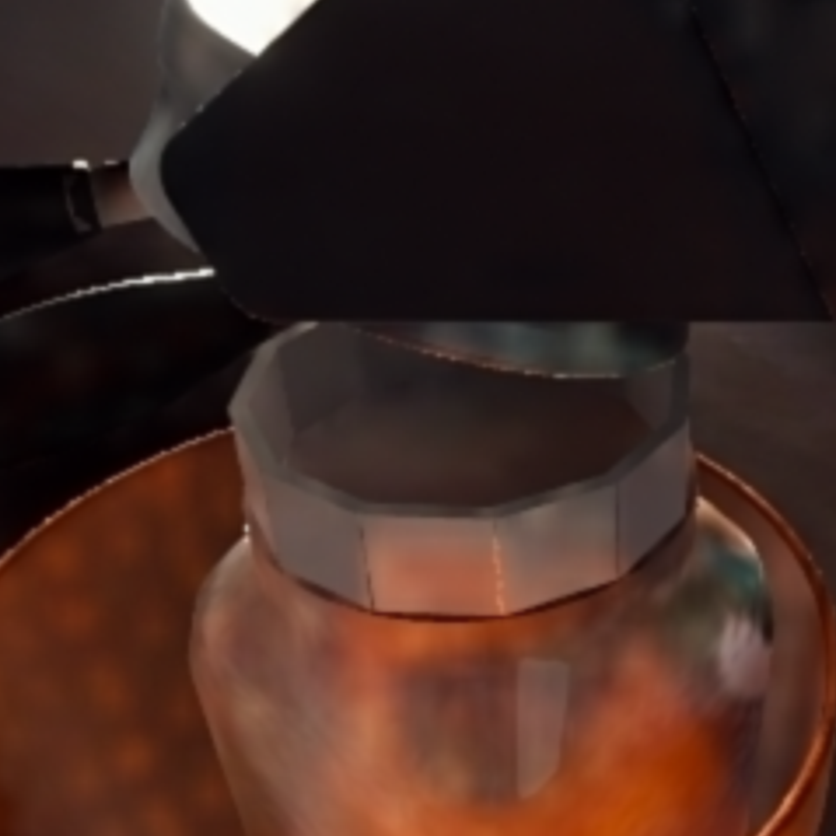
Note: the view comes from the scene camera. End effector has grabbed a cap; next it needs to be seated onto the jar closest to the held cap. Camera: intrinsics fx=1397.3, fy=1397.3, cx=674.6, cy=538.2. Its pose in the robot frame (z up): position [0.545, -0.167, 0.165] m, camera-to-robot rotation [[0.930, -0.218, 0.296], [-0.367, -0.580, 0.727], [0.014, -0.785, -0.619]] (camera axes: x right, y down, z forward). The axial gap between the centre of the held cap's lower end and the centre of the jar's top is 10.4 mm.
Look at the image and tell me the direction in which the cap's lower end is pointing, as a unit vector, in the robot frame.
[-0.38, -0.05, -0.93]
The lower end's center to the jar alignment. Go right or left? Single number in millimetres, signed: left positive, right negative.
-2.2
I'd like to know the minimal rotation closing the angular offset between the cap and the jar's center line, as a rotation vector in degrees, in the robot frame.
[3, -22, 0]
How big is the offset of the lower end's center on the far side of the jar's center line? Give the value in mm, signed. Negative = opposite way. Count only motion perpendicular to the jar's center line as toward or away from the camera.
+2.9
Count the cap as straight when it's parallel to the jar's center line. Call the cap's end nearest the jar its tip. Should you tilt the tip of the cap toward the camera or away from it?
away
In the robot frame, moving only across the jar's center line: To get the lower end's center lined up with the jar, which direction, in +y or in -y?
-y
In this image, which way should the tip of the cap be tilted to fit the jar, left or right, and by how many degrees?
Right, 21 degrees
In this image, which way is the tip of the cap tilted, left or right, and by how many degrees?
Left, 21 degrees
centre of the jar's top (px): (466, 382)
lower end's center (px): (423, 246)
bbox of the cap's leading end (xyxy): [128, 135, 685, 380]
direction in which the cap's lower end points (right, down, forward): [-0.34, 0.84, 0.43]
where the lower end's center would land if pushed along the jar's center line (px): (436, 365)
